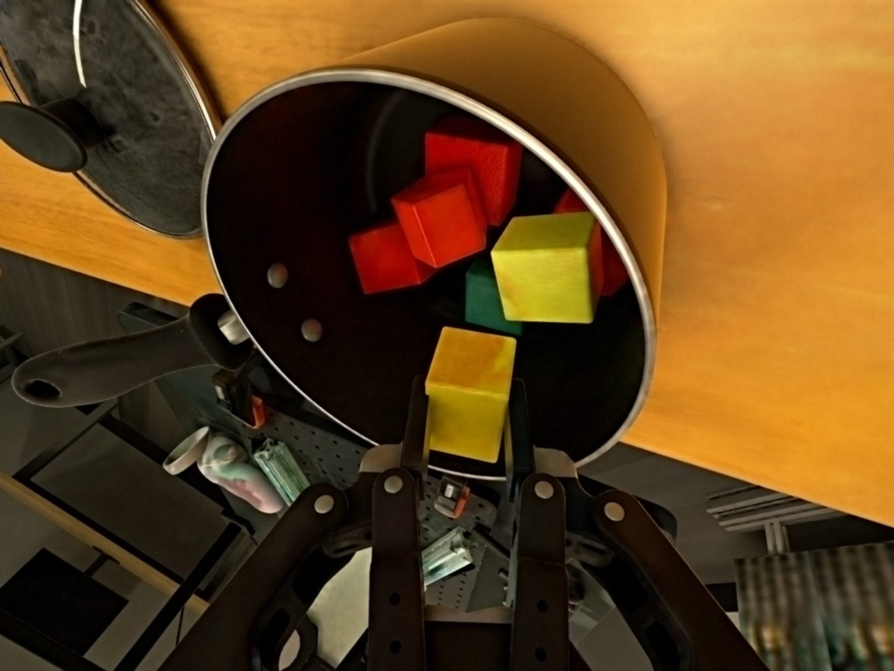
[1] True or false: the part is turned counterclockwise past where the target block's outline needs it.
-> False

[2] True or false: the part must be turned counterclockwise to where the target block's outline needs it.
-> True

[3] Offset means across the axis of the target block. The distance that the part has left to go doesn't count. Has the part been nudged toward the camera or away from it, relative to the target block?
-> Toward it

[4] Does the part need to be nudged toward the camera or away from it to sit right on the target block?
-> Away from it

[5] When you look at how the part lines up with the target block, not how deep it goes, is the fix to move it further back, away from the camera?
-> Yes

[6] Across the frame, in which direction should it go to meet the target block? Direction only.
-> left

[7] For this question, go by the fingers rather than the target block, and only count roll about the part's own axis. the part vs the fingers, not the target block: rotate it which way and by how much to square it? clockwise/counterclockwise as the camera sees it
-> counterclockwise, 2°

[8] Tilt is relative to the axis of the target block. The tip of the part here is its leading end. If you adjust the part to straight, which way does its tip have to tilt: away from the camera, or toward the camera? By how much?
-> Toward the camera, 3 degrees

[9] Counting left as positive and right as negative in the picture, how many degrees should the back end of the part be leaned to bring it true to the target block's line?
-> 11°
